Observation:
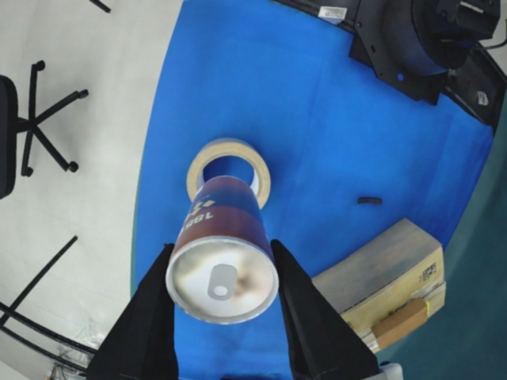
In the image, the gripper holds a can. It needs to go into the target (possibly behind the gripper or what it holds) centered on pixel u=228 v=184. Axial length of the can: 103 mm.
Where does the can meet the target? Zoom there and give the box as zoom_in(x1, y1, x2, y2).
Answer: zoom_in(90, 80, 320, 310)
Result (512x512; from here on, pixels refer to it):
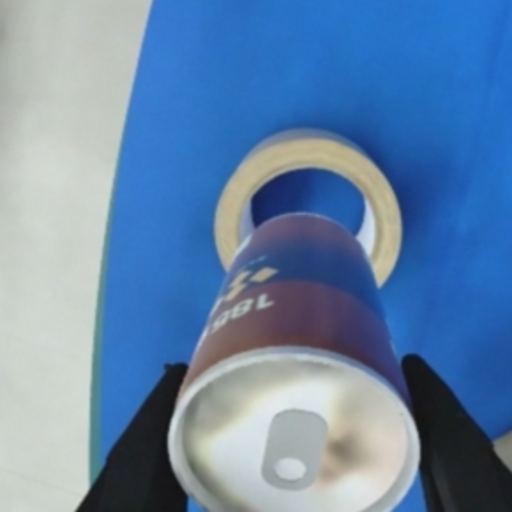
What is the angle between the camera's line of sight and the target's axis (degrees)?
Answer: 18°
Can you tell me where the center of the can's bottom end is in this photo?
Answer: (302, 277)
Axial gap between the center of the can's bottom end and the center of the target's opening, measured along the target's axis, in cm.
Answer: Can't tell exactly from this far: about 8.7 to 11.8 cm. A closer look would settle it.
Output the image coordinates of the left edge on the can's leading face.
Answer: (234, 275)
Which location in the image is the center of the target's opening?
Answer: (307, 233)
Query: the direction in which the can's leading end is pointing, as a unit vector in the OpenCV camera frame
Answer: [-0.09, -0.30, 0.95]
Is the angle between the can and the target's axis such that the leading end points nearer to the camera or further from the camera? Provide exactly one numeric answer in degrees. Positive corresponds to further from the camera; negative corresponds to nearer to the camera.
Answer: 1
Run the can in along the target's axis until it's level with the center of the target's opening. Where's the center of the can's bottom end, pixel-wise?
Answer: (305, 205)
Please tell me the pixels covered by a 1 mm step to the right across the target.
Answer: 1.8
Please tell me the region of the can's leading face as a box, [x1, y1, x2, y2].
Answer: [235, 212, 369, 337]
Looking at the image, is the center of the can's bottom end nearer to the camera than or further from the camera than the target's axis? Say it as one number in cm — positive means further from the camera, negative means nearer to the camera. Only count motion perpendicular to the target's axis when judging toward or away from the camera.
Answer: -1.6
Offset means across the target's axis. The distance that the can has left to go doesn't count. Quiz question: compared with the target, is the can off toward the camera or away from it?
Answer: Toward it
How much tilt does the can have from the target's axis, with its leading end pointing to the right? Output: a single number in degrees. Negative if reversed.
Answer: 0
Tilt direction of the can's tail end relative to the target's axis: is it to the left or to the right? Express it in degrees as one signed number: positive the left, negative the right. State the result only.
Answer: 0
